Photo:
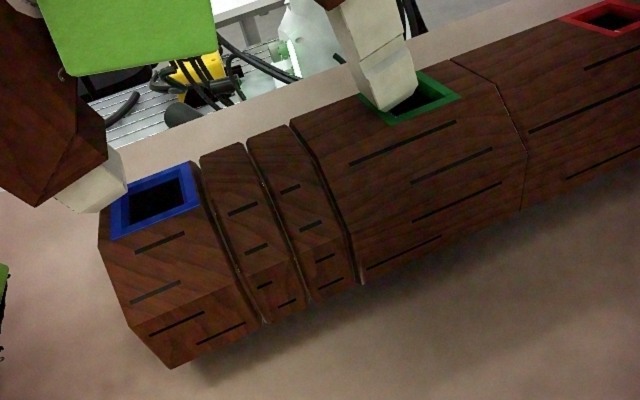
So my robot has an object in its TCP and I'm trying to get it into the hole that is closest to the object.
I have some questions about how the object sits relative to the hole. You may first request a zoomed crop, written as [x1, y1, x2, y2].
[310, 0, 500, 190]
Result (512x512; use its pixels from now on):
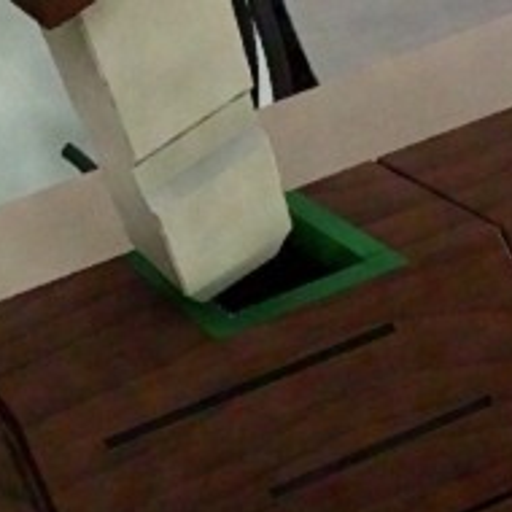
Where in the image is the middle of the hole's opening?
(257, 257)
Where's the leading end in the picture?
(217, 260)
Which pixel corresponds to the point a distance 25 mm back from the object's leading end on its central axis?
(140, 39)
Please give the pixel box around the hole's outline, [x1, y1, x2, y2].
[163, 210, 358, 311]
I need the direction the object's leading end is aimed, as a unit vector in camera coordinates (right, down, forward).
[0.38, 0.56, 0.74]
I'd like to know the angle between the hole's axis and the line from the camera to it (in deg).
61 deg
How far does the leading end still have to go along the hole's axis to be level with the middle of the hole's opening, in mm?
1.5 mm
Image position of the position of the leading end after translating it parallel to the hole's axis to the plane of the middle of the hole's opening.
(218, 274)
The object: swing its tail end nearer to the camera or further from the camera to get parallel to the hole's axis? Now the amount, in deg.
Further, 12 deg
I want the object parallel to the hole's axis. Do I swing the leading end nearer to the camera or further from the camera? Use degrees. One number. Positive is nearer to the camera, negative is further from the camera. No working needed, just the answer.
+12
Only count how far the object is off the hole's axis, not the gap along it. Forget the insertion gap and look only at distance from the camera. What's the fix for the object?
Move it away from the camera.
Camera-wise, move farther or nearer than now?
Farther
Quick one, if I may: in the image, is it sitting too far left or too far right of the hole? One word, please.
left
